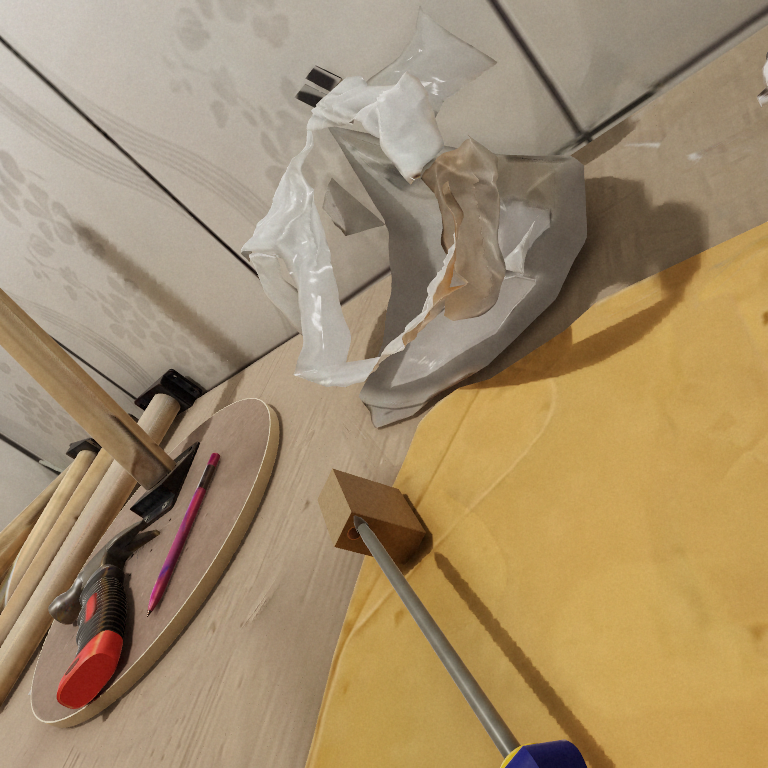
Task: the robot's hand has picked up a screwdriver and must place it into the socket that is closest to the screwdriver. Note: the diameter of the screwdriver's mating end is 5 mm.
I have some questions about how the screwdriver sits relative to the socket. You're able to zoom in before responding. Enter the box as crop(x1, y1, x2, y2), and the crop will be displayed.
crop(290, 460, 390, 560)
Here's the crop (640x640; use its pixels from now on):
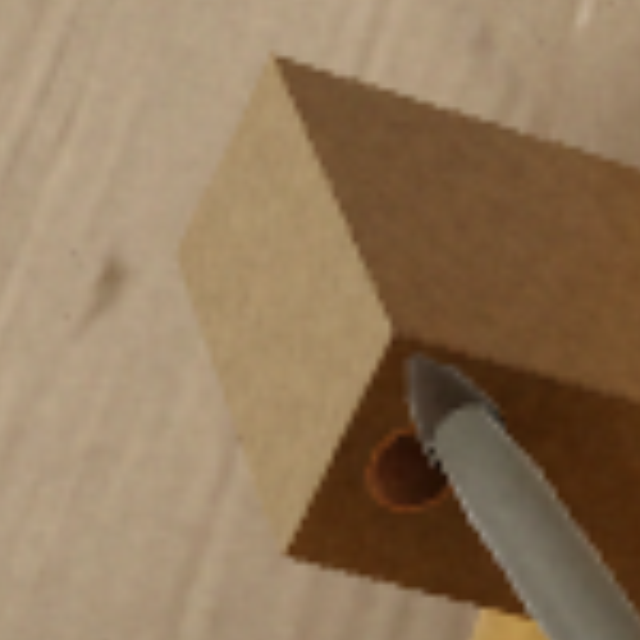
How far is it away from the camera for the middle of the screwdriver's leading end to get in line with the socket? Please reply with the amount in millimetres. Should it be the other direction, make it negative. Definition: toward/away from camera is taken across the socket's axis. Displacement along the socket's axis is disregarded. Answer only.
8.9
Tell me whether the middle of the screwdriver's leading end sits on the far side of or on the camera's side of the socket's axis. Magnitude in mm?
camera's side, 8.9 mm
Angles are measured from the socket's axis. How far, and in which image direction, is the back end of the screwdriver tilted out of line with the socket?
6° to the right
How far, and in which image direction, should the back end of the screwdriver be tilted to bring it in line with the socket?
6° to the left
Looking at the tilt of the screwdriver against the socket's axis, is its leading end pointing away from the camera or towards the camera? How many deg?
0°
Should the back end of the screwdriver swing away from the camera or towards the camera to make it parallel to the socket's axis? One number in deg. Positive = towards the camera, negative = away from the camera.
0
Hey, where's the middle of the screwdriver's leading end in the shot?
[416, 363]
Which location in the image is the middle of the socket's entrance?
[414, 468]
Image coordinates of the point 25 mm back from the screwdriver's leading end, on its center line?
[555, 570]
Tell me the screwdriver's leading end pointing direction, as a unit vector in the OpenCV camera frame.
[-0.36, -0.28, 0.89]
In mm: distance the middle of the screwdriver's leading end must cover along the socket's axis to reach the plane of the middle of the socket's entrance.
2.2 mm
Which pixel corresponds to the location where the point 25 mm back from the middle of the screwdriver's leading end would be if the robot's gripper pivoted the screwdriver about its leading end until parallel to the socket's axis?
[518, 592]
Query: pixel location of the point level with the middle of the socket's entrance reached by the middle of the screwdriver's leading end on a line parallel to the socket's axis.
[409, 345]
